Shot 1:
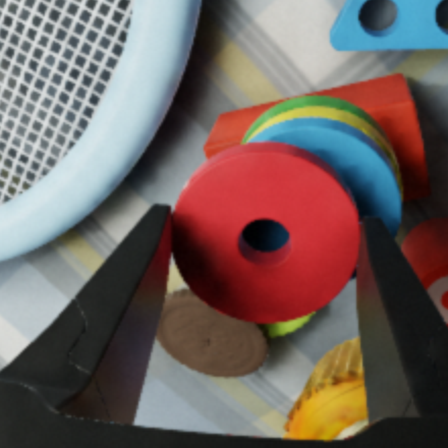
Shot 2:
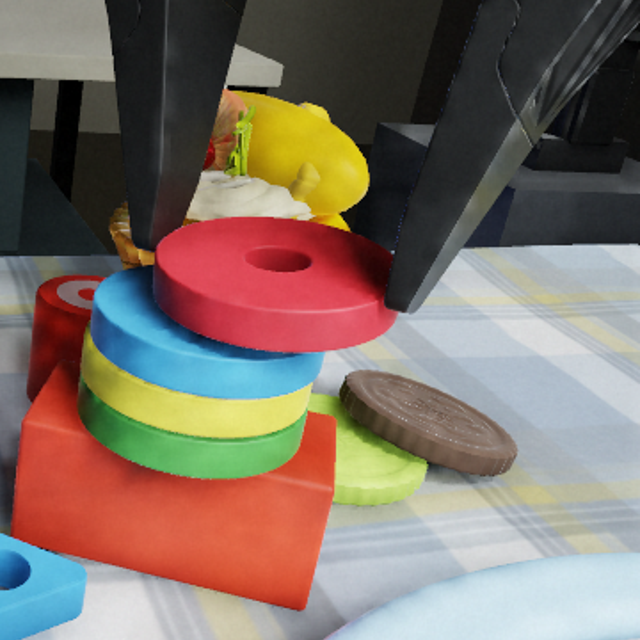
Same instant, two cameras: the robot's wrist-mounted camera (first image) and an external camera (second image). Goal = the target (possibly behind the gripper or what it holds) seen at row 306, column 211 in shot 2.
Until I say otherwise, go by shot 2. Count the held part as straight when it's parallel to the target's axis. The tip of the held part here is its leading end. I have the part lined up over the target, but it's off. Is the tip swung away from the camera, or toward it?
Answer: Away from the camera.
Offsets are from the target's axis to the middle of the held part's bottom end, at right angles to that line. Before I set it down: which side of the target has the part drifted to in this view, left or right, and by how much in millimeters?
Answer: Right, 11 millimeters
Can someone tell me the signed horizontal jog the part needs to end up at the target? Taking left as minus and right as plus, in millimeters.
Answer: -11 mm
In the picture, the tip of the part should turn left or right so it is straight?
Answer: left
